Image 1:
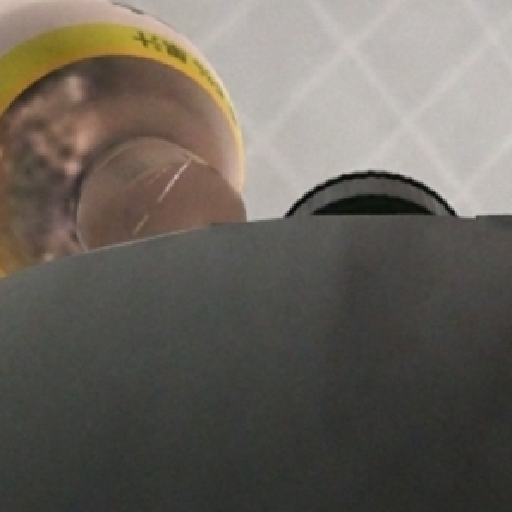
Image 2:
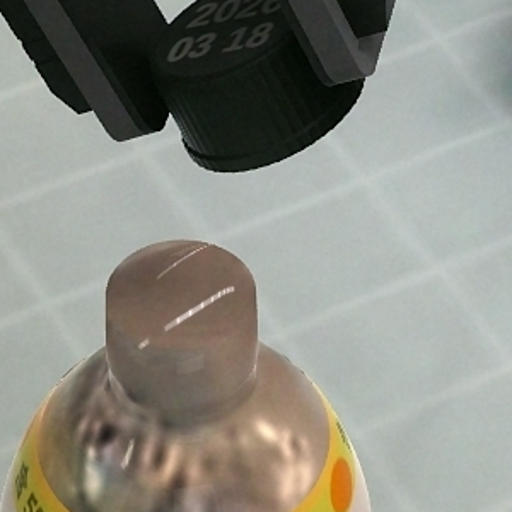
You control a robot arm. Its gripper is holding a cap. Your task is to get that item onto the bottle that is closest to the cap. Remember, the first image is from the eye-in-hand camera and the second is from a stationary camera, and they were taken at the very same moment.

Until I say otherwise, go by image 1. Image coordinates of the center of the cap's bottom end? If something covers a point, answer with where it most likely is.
[371, 272]
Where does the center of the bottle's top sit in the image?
[177, 232]
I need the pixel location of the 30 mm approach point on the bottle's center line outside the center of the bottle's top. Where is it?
[244, 286]
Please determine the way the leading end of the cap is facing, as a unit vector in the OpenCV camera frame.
[-0.08, -0.14, 0.99]
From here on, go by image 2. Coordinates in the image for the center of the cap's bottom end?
[276, 109]
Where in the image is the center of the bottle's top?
[181, 293]
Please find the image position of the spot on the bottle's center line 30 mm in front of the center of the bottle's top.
[176, 163]
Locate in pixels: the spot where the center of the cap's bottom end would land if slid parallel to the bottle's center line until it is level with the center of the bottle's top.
[276, 292]
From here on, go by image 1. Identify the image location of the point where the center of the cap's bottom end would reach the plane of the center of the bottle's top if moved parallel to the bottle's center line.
[262, 203]
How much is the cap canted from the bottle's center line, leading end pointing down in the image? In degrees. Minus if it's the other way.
6
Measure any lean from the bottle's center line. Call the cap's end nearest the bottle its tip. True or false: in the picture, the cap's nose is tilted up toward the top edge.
False
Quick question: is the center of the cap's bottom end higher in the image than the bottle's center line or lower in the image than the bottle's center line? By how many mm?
Higher, 2.8 mm
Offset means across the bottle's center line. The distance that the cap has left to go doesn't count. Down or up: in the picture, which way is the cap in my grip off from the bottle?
up
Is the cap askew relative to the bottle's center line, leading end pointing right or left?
Right
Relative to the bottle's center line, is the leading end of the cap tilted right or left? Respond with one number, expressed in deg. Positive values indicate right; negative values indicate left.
27
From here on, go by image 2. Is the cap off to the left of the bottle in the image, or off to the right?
It's off to the right.
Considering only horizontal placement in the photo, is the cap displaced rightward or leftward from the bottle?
It's displaced rightward.
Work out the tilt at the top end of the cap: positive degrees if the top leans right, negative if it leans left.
-25°
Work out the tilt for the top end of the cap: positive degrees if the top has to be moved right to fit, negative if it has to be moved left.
+25°
